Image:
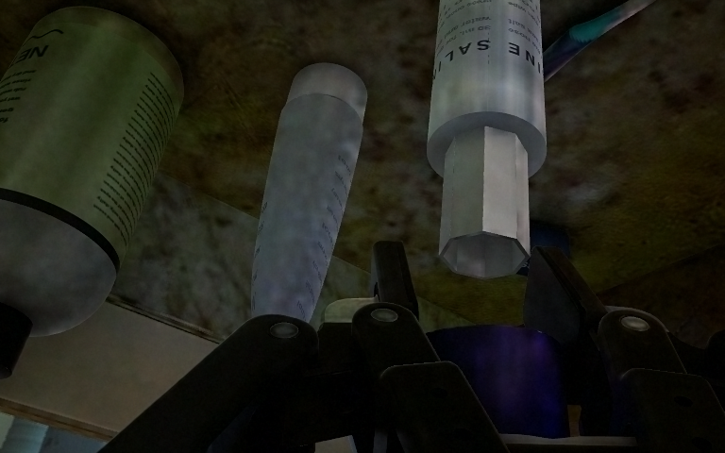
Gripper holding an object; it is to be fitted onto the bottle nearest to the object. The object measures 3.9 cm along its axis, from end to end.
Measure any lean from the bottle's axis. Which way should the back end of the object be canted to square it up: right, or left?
It should be canted left.

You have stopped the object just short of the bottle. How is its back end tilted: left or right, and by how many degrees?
Right, 5°

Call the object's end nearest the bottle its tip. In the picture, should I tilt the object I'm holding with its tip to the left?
No

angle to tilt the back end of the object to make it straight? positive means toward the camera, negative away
+7°

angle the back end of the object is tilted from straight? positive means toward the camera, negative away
-7°

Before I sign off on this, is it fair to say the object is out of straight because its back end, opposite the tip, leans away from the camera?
Yes

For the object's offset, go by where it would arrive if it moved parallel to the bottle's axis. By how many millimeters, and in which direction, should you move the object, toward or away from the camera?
12 mm away from the camera

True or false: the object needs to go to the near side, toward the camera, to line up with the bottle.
False

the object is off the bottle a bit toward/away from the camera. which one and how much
toward, 12 mm

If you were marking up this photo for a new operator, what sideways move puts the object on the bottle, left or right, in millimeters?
Right, 1 mm

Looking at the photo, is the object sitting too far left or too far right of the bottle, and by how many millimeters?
Too far left, 1 mm
